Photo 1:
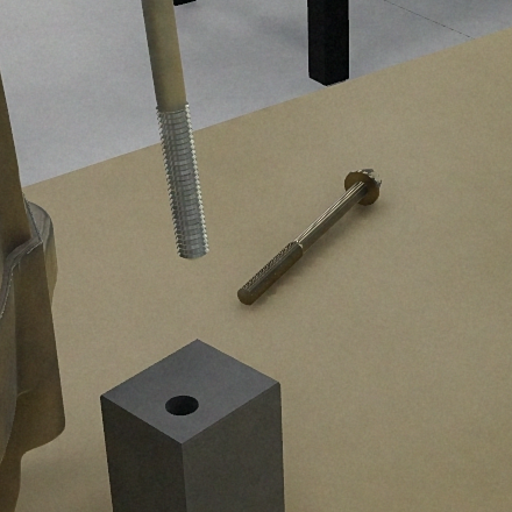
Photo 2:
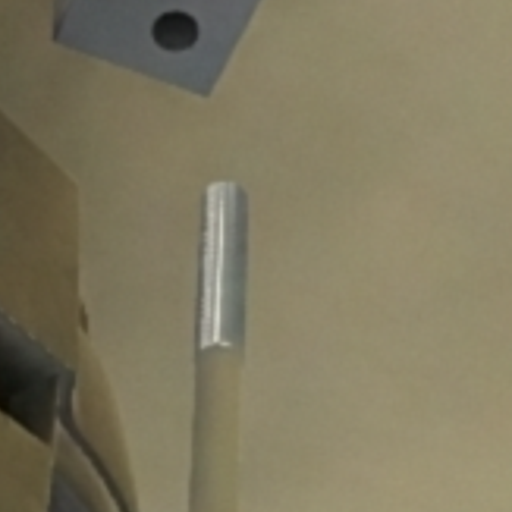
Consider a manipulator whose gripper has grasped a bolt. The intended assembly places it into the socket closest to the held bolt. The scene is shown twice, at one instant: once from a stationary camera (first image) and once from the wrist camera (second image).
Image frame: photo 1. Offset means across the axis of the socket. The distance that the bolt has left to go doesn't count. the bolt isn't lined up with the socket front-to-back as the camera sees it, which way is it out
forward, toward the camera
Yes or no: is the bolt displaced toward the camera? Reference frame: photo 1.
Yes
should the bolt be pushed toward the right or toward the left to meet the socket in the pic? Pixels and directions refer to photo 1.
toward the left
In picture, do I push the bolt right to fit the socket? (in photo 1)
No
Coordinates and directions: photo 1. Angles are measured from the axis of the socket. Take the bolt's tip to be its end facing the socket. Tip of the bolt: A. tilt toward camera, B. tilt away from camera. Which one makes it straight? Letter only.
B
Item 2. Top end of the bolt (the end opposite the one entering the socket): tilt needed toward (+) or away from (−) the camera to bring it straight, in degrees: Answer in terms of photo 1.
2°
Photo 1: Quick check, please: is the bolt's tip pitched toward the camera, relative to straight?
Yes
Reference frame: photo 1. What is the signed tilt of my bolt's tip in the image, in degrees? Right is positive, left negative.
4°
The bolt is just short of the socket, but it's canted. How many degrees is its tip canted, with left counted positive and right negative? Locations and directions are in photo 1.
-4°
